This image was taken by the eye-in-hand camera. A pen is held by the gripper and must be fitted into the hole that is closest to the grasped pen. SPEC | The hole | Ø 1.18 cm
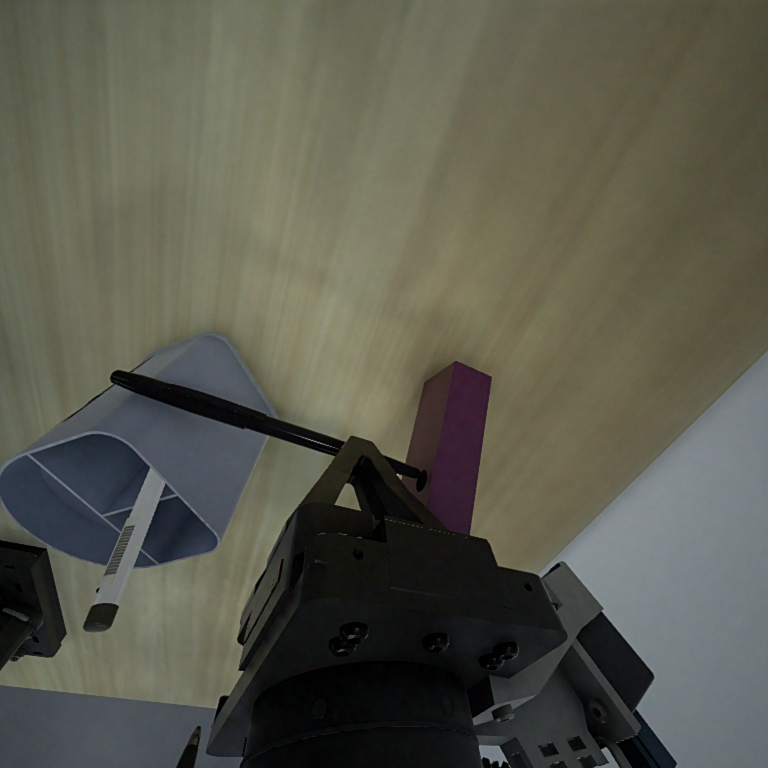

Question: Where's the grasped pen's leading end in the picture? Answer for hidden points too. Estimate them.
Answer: (419, 474)
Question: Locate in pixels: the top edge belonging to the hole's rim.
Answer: (424, 470)
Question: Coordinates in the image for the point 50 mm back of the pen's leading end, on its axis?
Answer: (332, 446)
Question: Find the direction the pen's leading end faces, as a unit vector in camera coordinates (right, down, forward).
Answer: [0.91, 0.35, 0.23]
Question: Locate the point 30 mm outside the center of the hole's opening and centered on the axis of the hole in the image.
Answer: (370, 463)
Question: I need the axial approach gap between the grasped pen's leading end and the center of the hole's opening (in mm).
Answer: 1.5 mm
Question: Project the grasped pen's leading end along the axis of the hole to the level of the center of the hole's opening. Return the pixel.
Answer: (421, 475)
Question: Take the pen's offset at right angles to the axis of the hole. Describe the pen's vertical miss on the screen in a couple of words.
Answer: Too far up
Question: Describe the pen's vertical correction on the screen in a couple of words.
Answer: Move it down
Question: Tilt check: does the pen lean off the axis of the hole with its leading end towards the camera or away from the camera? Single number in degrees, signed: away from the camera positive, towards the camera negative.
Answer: 0
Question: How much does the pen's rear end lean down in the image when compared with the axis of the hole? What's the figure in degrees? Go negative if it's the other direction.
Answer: 1
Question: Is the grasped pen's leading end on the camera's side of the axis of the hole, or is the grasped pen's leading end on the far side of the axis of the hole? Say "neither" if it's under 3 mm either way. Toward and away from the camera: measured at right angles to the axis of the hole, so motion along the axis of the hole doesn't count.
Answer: neither
